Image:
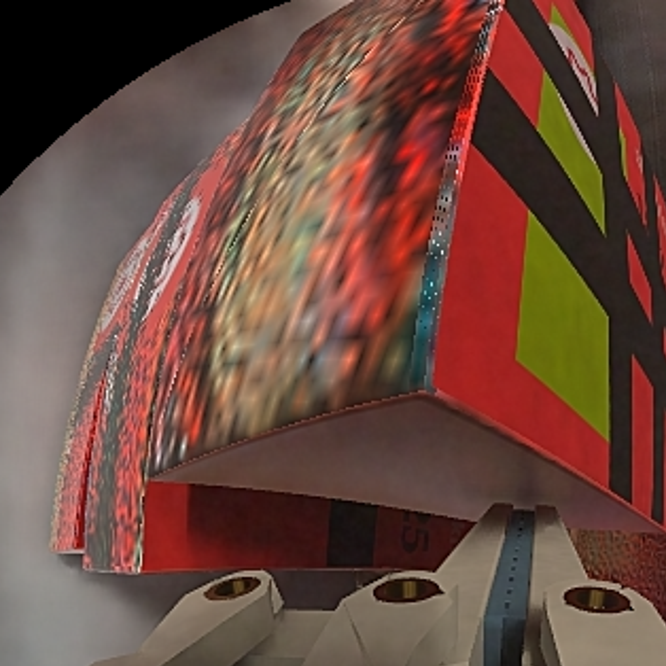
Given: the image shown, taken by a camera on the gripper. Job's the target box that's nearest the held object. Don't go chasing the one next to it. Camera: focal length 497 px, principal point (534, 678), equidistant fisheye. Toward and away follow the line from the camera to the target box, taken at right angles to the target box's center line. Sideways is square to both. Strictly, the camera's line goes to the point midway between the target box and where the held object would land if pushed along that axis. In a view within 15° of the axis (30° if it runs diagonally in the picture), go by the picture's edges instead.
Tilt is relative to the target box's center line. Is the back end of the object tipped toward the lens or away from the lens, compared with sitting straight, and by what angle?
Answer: Away from the lens, 3°
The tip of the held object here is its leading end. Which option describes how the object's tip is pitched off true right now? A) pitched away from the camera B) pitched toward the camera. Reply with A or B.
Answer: B
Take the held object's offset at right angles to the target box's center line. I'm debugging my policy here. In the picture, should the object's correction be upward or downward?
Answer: Downward
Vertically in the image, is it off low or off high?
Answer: High
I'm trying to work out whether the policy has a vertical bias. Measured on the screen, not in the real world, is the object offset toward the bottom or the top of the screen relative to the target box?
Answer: Top
